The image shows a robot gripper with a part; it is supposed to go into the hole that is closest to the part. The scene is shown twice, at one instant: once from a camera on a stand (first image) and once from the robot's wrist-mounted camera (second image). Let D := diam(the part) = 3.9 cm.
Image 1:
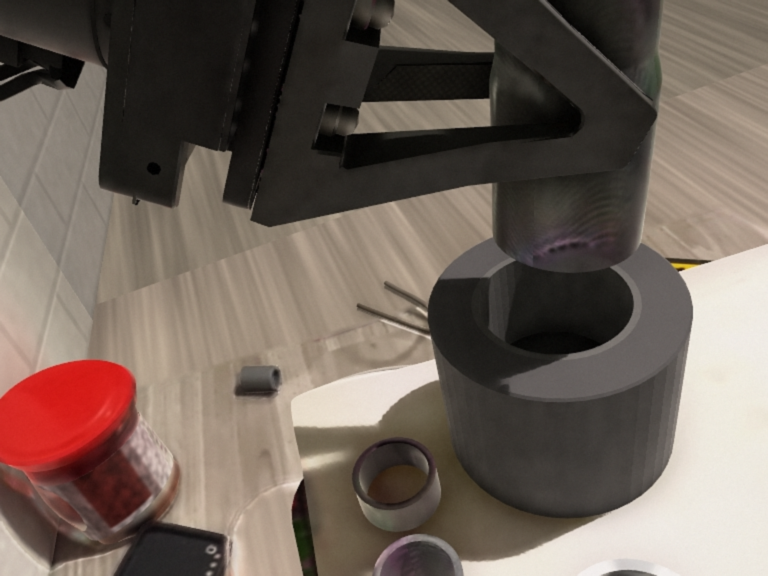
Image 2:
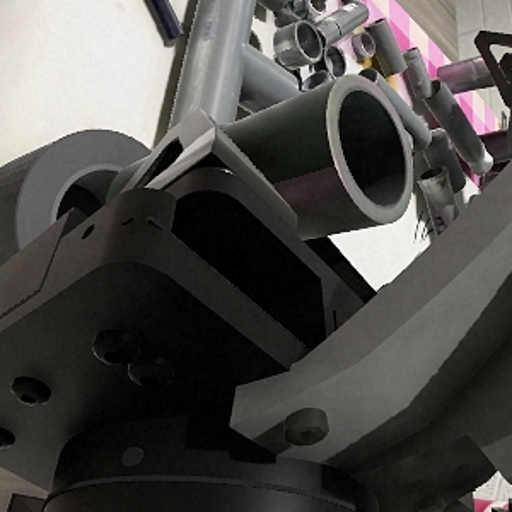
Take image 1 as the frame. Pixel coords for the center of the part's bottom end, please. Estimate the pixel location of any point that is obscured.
[565, 230]
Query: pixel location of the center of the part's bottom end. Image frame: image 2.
[153, 215]
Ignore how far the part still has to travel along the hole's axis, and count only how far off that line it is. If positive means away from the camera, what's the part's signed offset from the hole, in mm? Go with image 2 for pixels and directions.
+3 mm
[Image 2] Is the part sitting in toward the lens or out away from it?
out
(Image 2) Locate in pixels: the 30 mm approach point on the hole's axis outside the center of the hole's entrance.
[155, 220]
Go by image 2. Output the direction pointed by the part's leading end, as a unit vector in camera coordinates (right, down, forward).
[-0.53, 0.19, 0.83]
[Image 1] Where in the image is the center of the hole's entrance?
[553, 299]
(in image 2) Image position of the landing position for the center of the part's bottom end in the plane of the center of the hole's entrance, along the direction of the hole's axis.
[114, 220]
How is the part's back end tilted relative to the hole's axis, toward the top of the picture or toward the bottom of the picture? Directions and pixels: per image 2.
Up
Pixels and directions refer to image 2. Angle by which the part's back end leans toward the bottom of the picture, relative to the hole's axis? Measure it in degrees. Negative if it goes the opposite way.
-5
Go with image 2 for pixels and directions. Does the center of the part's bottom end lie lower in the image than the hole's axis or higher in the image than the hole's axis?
Higher
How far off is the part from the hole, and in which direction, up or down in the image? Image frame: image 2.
2 mm up
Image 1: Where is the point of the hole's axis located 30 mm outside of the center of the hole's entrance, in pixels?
[551, 217]
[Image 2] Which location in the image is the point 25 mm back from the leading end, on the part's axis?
[200, 200]
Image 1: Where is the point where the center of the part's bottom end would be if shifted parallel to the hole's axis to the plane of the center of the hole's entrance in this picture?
[566, 300]
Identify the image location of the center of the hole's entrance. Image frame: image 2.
[109, 227]
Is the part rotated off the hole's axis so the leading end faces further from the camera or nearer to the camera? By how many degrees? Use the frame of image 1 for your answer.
4° nearer
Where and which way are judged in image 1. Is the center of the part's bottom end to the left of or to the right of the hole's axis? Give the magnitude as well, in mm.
3 mm right
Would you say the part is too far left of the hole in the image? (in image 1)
No
